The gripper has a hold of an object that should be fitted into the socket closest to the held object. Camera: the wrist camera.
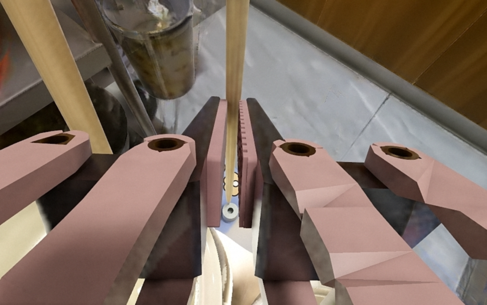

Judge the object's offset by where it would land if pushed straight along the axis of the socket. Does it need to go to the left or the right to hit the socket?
right

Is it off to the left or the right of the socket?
left

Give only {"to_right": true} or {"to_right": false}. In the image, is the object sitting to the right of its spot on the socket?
{"to_right": false}

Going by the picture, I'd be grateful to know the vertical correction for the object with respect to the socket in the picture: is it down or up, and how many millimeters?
Down, 7 mm

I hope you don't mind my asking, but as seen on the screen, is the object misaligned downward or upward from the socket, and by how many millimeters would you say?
Upward, 7 mm

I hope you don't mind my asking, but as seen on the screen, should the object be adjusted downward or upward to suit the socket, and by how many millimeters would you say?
Downward, 7 mm

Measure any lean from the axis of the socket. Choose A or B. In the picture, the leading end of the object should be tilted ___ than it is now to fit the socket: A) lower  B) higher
B
